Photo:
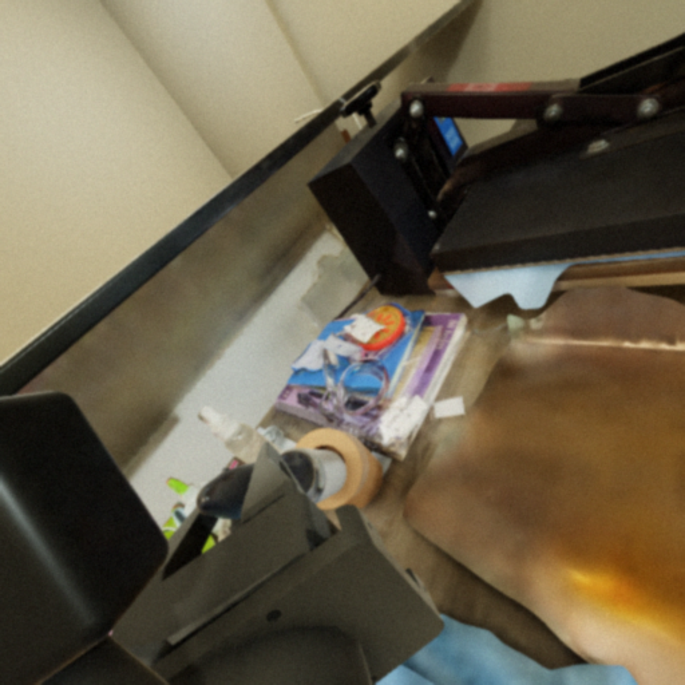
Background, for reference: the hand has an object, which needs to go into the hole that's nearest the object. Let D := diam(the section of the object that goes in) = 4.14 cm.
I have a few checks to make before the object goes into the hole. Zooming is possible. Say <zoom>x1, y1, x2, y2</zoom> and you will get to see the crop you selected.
<zoom>270, 410, 410, 550</zoom>
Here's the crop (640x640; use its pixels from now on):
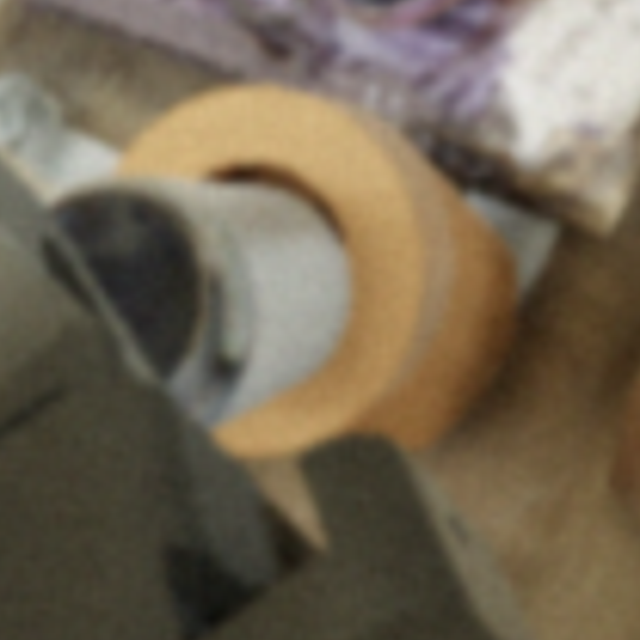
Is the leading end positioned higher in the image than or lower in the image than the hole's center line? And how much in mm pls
lower, 4.8 mm
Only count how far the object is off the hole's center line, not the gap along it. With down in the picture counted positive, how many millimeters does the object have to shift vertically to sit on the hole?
-4.8 mm
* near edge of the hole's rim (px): (344, 238)
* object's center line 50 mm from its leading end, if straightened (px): (176, 313)
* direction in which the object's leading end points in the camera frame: [0.15, 0.33, 0.93]
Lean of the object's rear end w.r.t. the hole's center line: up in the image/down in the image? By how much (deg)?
up, 1°
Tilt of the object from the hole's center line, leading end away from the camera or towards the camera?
away
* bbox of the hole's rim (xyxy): [155, 162, 347, 371]
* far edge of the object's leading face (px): (160, 315)
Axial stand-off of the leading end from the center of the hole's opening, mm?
Unclear at this size: about 0 to 18 mm. A closer look would help.
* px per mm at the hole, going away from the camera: 4.6
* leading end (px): (254, 289)
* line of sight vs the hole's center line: 16°
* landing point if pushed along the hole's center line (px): (257, 288)
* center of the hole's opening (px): (250, 265)
